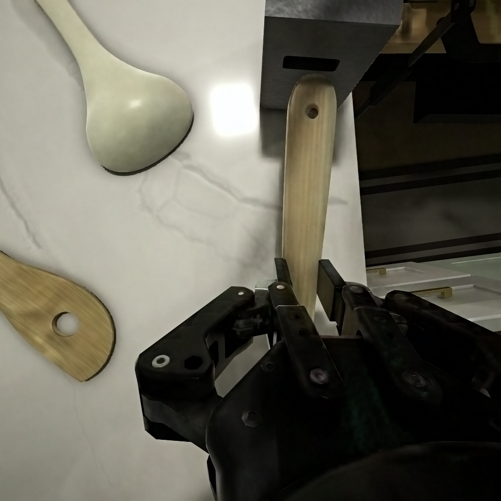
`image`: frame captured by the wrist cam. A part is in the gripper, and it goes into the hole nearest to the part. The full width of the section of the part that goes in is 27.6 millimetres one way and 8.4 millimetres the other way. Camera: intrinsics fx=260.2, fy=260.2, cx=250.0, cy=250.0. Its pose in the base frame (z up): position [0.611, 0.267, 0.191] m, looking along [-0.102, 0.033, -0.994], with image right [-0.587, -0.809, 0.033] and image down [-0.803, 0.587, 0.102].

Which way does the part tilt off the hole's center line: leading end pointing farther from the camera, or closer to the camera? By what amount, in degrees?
Closer, 4°

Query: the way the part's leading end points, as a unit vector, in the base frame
[0.78, -0.63, 0.07]

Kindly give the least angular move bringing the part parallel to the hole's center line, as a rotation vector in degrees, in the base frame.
[2, 3, -1]

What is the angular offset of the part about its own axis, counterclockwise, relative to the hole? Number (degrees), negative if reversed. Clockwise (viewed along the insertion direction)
-1

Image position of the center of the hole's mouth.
(310, 64)

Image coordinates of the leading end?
(314, 76)

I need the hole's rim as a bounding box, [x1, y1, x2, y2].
[281, 55, 341, 71]

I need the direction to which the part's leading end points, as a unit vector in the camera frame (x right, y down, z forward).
[0.05, -0.98, -0.17]

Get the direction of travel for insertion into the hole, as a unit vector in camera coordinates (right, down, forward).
[0.07, -0.99, -0.10]

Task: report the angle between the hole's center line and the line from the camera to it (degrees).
60°

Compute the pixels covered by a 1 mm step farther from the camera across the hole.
1.1

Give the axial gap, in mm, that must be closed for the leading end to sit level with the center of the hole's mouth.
5 mm

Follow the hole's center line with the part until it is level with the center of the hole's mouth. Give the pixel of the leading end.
(315, 66)

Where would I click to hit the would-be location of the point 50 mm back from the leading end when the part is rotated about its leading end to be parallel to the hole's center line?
(306, 166)
